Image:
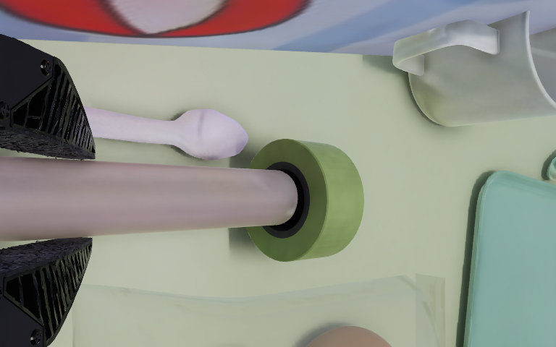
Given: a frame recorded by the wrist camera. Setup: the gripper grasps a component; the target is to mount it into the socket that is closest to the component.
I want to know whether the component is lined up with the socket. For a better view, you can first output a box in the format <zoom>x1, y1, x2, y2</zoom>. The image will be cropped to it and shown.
<zoom>100, 67, 380, 347</zoom>
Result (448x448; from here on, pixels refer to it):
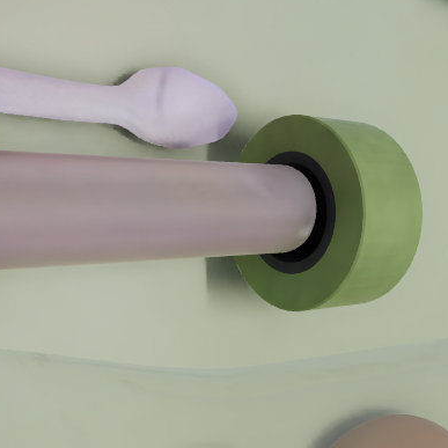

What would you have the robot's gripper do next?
It's lined up and straight, so push it straight in.

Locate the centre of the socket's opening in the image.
(288, 212)

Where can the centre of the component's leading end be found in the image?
(286, 208)

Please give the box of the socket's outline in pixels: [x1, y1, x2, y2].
[254, 162, 326, 262]

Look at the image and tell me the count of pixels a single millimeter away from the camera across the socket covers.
2.0

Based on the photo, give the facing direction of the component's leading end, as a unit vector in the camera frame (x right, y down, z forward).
[0.70, 0.03, 0.72]

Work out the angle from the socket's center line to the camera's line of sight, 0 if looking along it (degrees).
45 deg

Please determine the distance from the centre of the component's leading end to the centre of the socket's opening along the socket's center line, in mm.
1.4 mm

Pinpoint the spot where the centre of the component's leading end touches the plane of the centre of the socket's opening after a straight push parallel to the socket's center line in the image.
(289, 208)

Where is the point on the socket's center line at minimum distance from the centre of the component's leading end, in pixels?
(286, 212)

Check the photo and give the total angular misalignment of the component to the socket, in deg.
1 deg
